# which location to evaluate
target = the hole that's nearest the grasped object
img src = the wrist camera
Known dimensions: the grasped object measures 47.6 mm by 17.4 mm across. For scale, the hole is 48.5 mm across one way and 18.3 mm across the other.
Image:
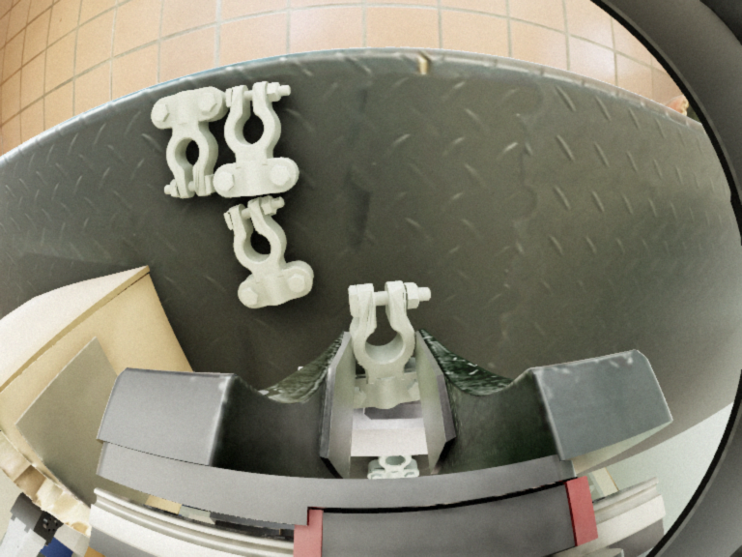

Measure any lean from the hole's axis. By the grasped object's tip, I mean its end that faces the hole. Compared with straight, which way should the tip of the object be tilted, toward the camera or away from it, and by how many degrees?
Away from the camera, 17°
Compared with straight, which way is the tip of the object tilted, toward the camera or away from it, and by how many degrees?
Toward the camera, 17°
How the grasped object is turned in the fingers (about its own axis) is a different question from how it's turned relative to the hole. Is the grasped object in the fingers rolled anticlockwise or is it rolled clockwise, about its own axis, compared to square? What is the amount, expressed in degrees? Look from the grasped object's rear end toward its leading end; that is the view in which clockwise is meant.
7° anticlockwise
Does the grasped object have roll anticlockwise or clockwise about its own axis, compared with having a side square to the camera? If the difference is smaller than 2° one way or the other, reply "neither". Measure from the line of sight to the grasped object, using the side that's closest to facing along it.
anticlockwise
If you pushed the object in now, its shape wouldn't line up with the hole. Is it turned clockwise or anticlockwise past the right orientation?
It's turned anticlockwise past it.
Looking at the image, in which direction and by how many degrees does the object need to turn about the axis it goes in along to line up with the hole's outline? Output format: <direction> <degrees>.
clockwise 6
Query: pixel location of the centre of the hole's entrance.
(410, 403)
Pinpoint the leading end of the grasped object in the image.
(384, 398)
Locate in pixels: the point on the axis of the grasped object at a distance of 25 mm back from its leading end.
(383, 358)
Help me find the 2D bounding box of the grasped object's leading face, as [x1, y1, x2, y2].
[346, 384, 424, 410]
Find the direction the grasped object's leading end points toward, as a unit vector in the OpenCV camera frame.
[0.05, 0.94, 0.34]
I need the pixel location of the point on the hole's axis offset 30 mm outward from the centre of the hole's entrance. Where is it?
(418, 370)
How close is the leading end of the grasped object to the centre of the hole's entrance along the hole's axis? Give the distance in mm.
4.7 mm
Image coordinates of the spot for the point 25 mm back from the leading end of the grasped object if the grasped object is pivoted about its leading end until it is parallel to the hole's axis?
(388, 370)
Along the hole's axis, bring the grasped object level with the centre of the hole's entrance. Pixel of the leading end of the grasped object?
(384, 403)
